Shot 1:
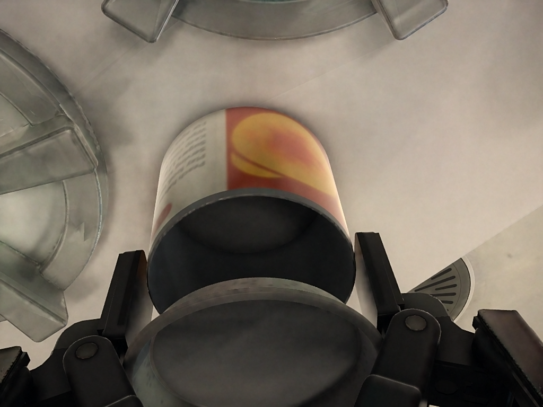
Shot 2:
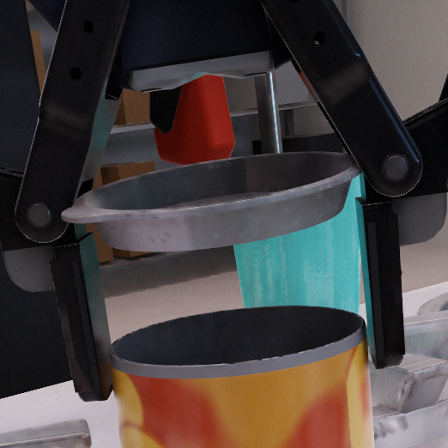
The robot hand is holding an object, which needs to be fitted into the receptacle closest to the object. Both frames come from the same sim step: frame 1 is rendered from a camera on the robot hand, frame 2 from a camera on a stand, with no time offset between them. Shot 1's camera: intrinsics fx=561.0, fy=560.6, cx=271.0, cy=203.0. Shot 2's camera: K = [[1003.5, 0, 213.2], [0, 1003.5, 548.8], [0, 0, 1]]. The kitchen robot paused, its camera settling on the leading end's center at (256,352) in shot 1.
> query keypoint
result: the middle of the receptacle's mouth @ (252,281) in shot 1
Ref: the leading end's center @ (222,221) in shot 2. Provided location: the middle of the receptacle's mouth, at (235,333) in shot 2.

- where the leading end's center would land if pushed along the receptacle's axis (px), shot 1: (251,284)
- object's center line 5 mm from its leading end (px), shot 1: (256,368)
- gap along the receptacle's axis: 0.0263 m
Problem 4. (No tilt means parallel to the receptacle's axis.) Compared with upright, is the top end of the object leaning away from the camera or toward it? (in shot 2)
toward
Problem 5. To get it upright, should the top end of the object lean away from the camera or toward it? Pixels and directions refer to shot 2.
away
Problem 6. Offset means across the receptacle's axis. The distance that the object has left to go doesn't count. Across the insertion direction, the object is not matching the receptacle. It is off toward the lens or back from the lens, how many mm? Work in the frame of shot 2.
Toward the lens, 1.2 mm.
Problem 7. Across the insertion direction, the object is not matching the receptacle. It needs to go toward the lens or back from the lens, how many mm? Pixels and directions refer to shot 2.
Back from the lens, 1.2 mm.
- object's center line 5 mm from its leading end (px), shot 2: (220,198)
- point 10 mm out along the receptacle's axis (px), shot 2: (231,291)
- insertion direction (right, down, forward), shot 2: [0.11, 0.91, 0.40]
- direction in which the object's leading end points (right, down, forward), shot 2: [0.14, 0.87, 0.47]
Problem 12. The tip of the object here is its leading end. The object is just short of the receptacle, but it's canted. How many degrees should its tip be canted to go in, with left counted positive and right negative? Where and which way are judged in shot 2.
+2°
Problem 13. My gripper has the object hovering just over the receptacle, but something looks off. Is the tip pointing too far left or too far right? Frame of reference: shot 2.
Too far right.
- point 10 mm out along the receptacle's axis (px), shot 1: (254,305)
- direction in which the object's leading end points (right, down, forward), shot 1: [-0.05, -0.62, 0.78]
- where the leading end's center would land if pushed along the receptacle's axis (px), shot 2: (234,334)
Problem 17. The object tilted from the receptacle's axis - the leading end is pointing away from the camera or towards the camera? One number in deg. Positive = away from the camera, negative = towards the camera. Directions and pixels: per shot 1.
-5
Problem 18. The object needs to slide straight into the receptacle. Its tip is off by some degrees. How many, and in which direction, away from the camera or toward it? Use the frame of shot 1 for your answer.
5 degrees, toward the camera.
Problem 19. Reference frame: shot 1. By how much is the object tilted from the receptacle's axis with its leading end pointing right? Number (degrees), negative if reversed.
1
